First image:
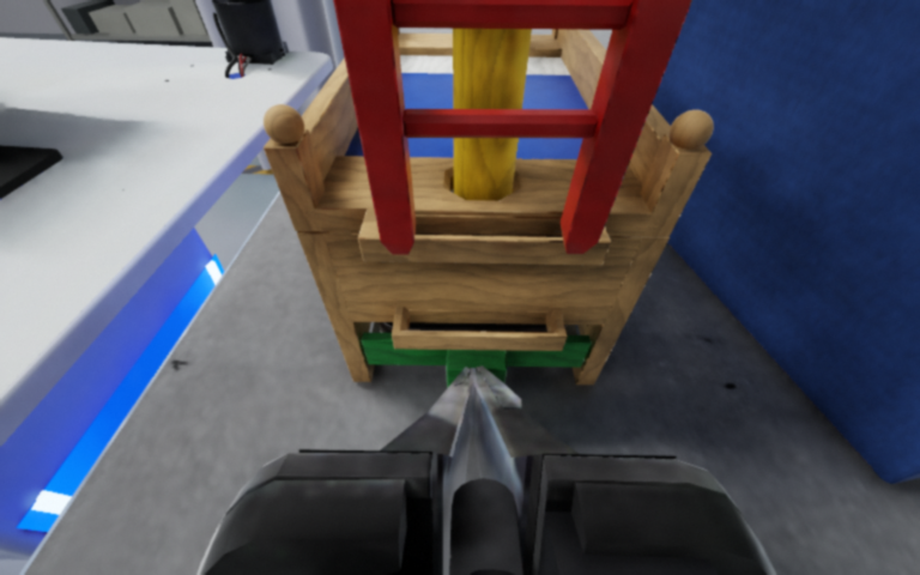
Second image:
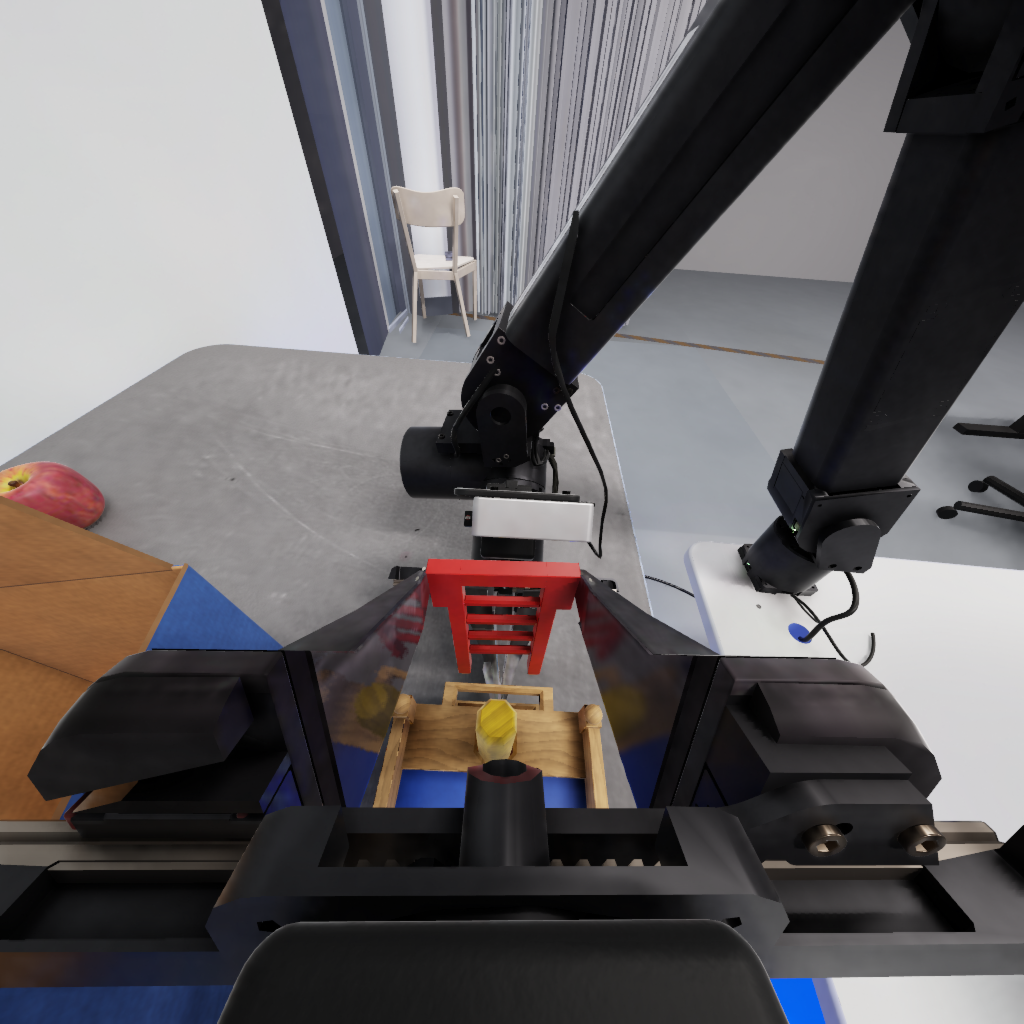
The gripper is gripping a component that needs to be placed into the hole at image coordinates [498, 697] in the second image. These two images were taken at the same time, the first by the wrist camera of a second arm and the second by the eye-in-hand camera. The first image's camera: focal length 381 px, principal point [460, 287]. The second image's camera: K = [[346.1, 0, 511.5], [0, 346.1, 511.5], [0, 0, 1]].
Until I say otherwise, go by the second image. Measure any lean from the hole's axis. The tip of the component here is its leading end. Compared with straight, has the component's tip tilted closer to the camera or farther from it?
Closer to the camera.
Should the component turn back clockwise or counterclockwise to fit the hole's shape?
clockwise
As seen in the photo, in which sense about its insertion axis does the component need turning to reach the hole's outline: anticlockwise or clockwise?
clockwise
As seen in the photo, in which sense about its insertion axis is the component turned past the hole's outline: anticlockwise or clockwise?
anticlockwise
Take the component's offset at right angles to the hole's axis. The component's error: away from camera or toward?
Away from the camera.
